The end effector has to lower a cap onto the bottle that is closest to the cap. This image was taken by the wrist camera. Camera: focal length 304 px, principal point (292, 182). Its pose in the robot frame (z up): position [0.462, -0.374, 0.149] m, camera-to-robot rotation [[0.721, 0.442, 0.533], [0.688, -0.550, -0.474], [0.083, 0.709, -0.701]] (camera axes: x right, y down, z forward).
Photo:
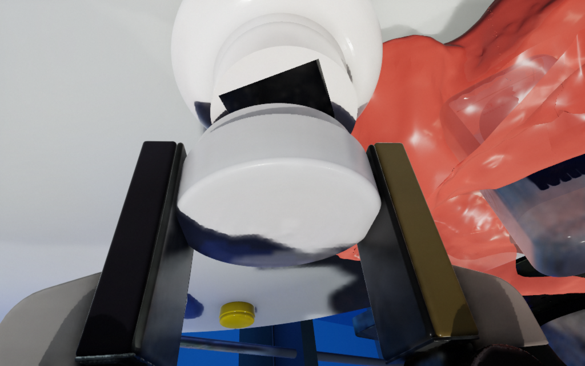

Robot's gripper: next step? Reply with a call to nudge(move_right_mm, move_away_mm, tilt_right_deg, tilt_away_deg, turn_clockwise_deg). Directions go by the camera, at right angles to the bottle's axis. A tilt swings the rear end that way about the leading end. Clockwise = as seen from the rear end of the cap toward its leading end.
nudge(2.9, -9.0, 0, -7, 0)
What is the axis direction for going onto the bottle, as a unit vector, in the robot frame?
[0.00, 0.00, -1.00]
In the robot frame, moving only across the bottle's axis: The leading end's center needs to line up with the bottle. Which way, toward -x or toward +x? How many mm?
-x, 4.5 mm
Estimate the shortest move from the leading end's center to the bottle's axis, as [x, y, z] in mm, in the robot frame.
[-4.5, 8.4, 0.0]
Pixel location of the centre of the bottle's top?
(285, 120)
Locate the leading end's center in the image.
(276, 168)
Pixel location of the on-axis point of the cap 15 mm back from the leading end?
(280, 226)
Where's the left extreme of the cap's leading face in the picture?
(196, 174)
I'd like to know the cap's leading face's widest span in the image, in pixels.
162 px
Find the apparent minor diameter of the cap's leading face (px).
107 px
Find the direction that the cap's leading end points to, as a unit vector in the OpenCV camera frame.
[-0.08, -0.79, 0.60]
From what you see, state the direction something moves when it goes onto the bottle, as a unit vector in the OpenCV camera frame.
[-0.08, -0.71, 0.70]
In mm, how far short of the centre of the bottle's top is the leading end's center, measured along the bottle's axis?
5.2 mm
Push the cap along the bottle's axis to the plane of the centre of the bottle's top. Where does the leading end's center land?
(275, 153)
